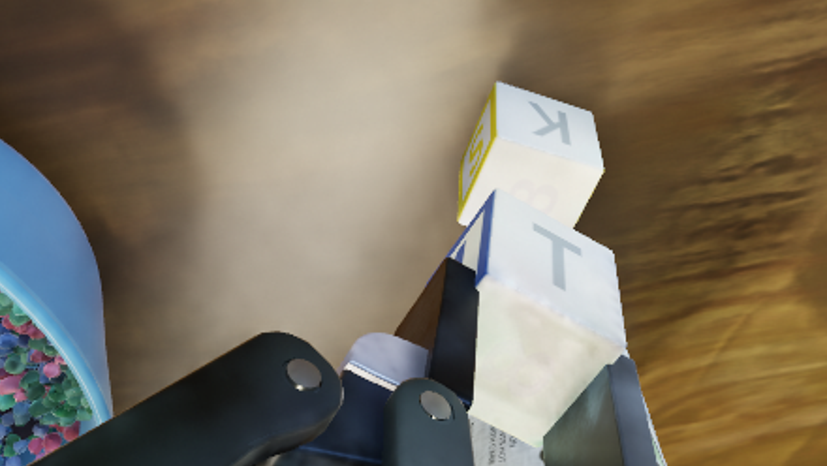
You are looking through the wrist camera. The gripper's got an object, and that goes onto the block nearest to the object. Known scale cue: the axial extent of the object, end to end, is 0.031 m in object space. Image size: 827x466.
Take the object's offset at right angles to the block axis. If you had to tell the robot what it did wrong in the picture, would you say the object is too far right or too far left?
I'd say it's too far left.
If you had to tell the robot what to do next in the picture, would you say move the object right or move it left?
I'd say move it right.
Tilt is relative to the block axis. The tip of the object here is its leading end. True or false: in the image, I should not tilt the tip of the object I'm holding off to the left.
False
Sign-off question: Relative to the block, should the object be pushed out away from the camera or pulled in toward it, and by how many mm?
Out away from the camera, 7.3 mm
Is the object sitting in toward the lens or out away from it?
in
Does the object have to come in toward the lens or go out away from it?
out
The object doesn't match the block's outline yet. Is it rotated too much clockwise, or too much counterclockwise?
It's rotated too much clockwise.
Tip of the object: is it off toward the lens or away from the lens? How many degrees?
Away from the lens, 7°
